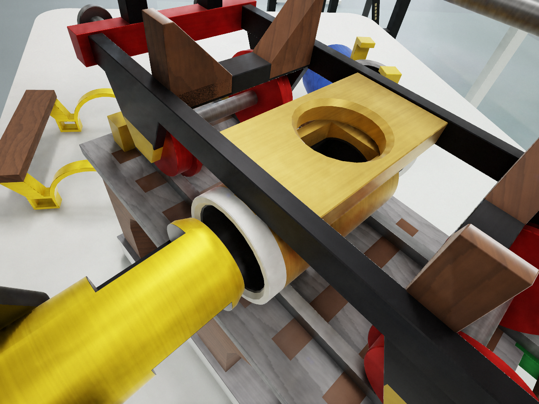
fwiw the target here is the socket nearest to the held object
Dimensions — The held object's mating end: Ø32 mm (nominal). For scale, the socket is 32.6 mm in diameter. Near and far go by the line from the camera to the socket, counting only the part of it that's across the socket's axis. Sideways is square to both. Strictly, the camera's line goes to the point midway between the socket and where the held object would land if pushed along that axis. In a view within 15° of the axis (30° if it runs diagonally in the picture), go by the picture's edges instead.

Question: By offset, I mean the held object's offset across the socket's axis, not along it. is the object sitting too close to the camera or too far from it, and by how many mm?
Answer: too close to the camera, 2.2 mm
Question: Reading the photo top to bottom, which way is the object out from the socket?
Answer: Toward the top
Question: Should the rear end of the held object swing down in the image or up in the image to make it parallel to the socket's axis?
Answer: Up
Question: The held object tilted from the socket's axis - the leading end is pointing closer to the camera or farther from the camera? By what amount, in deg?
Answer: Closer, 1.2 deg
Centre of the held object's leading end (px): (215, 255)
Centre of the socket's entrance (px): (227, 251)
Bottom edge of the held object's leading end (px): (242, 294)
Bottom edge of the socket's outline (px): (257, 296)
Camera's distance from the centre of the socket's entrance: 10.9 cm
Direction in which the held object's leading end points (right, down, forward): [0.71, -0.51, 0.48]
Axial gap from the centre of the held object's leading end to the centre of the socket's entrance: 5.0 mm
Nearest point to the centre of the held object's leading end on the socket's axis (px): (215, 259)
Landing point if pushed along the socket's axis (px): (227, 247)
